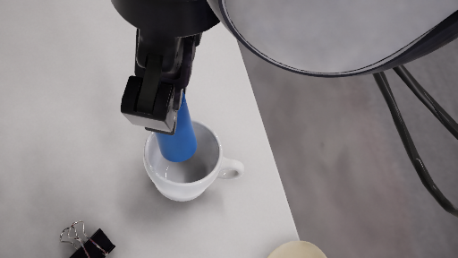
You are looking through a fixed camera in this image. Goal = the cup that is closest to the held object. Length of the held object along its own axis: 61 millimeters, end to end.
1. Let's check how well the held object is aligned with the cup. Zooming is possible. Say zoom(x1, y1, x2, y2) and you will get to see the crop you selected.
zoom(120, 60, 280, 220)
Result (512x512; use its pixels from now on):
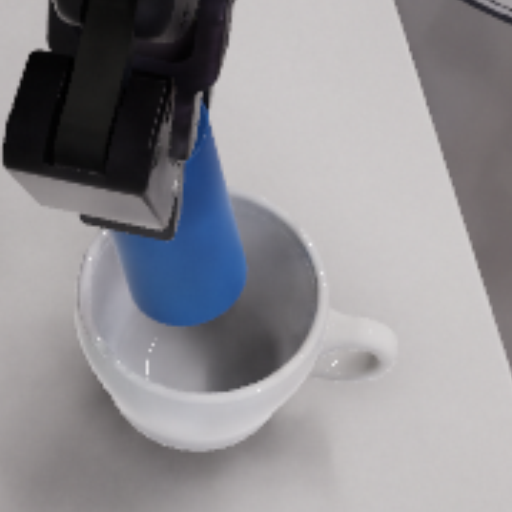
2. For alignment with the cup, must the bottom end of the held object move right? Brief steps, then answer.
Bottom at [187, 276], cup at [202, 289]
Gap along the axis ≈ 5.9 mm
Pushed straight in, it lands at [187, 288]
Its miss has a component of 15.8 px left
Scale that way ≈ 4.1 px/mm
Offset = 15.8 / 4.1 = 3.9 mm
Answer: Yes
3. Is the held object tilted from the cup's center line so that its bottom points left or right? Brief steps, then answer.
Bottom at [187, 276]
10 mm back along its center line: [181, 253]
If it were straight, that would be at [189, 255]
The difference has a component of 8.3 px left
At about 4.19 px/mm, that's 8.3 / 4.19 = 2.0 mm
Its back end leans asin(2.0 / 10) = 12° that way, so its bottom points right
Answer: Right
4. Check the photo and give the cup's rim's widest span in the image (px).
229 px
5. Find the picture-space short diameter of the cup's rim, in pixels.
200 px
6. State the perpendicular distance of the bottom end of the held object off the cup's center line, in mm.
3.8 mm
